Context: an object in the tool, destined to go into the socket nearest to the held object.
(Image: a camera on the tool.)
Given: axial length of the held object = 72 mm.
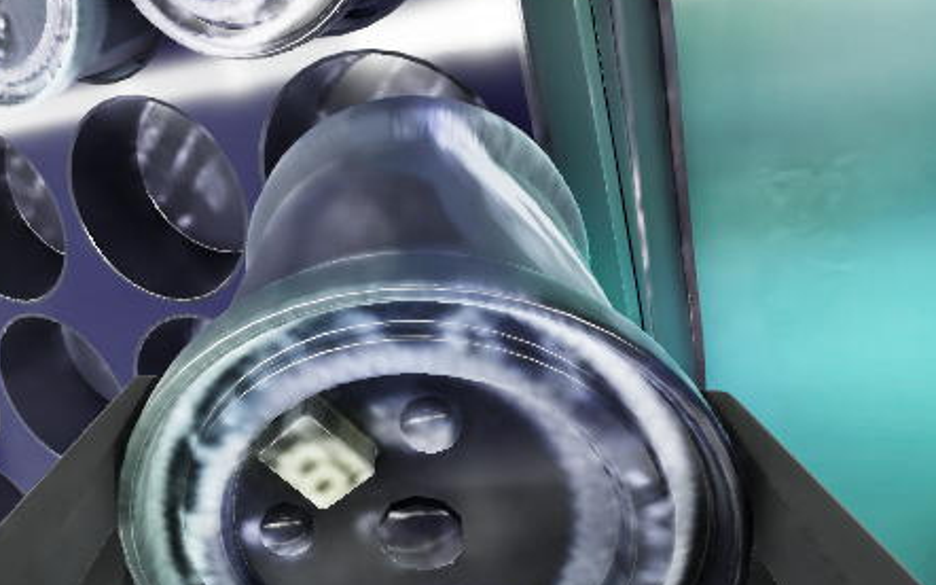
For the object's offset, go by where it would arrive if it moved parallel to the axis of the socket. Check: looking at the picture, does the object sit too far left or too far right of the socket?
Too far right

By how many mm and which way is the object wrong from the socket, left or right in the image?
20.1 mm right

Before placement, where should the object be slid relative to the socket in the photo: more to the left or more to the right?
It should be slid more to the left.

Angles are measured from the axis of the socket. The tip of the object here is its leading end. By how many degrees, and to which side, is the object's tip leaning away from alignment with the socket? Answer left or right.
19 degrees, left
